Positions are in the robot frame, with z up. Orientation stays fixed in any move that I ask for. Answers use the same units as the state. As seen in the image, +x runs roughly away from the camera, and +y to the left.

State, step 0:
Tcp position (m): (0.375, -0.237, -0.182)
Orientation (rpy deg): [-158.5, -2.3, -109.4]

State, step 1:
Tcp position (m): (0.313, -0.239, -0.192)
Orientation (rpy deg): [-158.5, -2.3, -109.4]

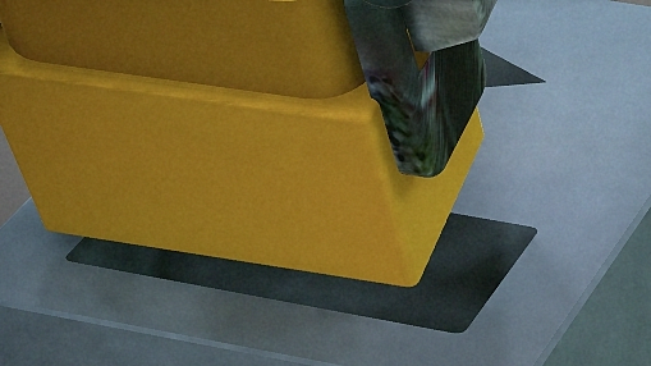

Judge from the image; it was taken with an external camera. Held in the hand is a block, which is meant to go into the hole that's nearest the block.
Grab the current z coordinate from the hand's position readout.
-0.192 m

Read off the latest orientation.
[-158.5, -2.3, -109.4]

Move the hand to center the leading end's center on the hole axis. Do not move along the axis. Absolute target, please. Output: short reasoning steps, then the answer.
Now at (0.313, -0.239, -0.192)
Move by (-0.001, -0.006, 0.000)
x: 0.313 - 0.001 = 0.312
y: -0.239 - 0.006 = -0.245
z: -0.192 + 0.000 = -0.192
Answer: (0.312, -0.245, -0.192)

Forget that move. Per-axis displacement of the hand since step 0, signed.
(-0.062, -0.002, -0.010)
